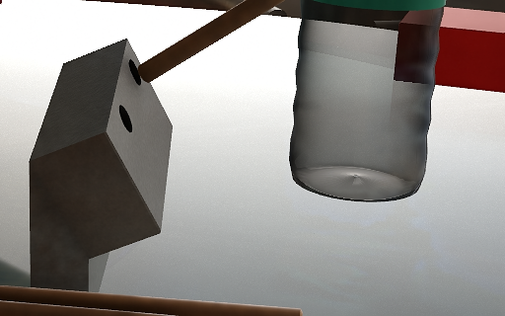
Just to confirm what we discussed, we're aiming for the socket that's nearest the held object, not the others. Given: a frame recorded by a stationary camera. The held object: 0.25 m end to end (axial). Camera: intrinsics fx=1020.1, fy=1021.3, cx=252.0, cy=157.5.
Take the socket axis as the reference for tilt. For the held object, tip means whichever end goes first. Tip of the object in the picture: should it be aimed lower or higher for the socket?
higher

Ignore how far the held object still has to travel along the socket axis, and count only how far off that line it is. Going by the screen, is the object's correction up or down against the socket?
The correction is up on the screen.

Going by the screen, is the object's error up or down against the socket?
The error is down on the screen.

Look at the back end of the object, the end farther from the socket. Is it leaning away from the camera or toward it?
Toward it

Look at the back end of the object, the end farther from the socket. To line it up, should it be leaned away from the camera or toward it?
Away
